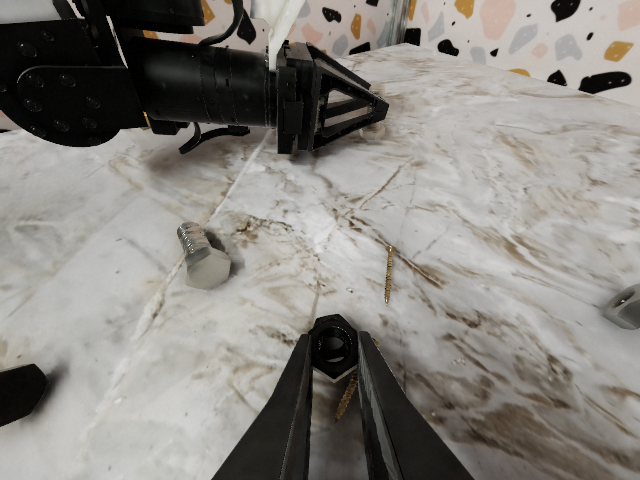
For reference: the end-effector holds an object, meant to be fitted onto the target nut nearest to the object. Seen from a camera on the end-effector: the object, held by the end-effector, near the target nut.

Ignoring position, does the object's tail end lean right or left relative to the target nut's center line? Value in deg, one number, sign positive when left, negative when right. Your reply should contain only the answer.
0
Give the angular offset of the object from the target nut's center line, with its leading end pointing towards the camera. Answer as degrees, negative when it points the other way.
-2
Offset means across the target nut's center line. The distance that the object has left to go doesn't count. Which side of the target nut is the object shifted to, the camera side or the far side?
The camera side, 8.8 mm.
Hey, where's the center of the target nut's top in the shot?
(331, 335)
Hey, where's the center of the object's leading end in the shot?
(333, 352)
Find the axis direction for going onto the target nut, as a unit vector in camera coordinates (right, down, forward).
[0.04, 0.63, 0.77]
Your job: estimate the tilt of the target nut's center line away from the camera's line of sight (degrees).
17°
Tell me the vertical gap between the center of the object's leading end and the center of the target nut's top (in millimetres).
5.2 mm
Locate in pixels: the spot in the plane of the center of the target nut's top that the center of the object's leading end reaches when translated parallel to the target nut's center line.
(333, 355)
